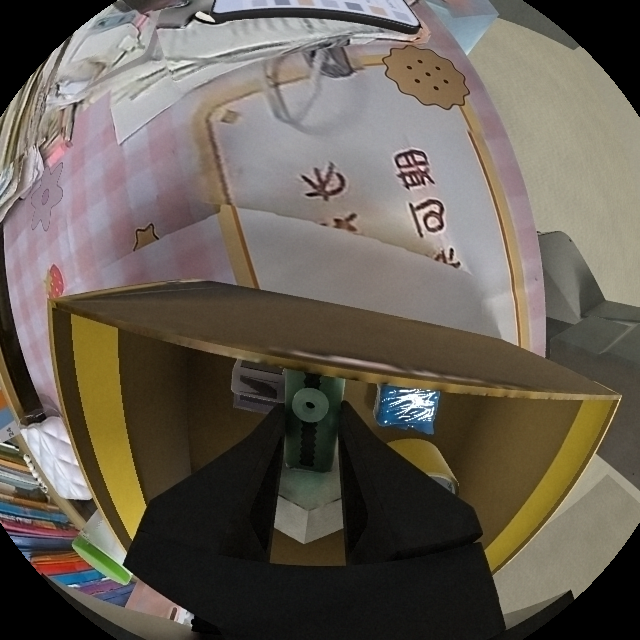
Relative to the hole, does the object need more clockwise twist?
No.
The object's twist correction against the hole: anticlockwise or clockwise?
The twist correction is anticlockwise.
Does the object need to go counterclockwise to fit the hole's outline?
Yes
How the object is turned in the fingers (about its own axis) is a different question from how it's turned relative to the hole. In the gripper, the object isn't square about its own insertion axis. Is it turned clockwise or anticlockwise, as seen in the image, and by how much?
clockwise, 11.0°
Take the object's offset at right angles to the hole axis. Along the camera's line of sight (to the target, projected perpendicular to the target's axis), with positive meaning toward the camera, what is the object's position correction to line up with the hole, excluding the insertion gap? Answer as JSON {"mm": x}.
{"mm": -2.9}
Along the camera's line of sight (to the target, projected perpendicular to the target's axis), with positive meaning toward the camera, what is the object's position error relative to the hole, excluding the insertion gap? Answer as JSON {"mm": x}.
{"mm": 2.9}
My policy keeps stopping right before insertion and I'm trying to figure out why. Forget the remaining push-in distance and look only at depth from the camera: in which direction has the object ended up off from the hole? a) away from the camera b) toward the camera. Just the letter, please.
b
